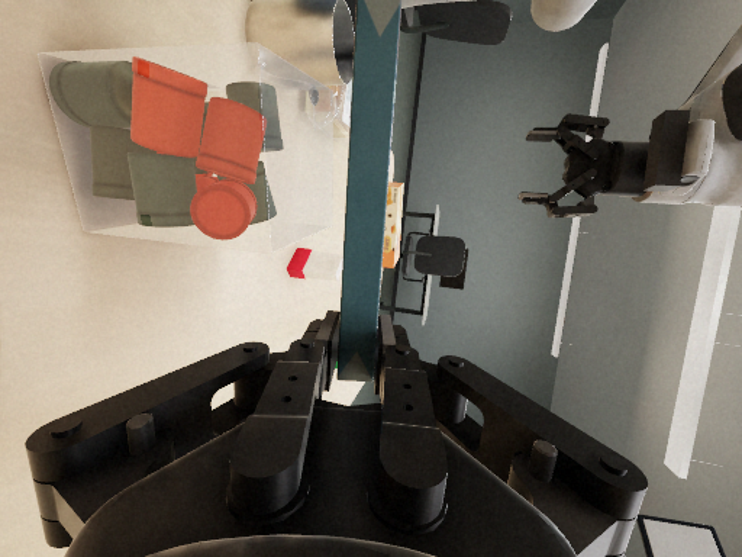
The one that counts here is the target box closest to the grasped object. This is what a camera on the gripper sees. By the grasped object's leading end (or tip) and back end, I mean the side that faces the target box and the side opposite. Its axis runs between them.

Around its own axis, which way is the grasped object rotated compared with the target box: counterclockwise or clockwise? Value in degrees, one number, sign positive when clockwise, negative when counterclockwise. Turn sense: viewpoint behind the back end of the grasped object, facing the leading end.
6.5
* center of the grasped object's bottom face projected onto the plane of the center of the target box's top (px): (306, 204)
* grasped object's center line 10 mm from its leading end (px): (373, 210)
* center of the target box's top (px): (306, 161)

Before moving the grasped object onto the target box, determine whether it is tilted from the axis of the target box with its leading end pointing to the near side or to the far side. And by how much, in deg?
12.2 degrees to the near side

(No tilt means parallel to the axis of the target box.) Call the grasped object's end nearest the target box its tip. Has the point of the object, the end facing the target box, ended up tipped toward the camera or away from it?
Toward the camera
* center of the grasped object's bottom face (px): (355, 208)

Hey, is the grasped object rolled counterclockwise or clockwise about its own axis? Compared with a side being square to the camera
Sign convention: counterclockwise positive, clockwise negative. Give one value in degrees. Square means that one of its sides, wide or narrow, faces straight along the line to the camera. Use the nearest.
1.1

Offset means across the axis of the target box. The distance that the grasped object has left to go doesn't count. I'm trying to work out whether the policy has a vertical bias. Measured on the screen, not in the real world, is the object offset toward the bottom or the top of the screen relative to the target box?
Bottom
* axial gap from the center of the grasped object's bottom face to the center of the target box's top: 28 mm
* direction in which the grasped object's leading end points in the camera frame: [-1.00, -0.08, 0.02]
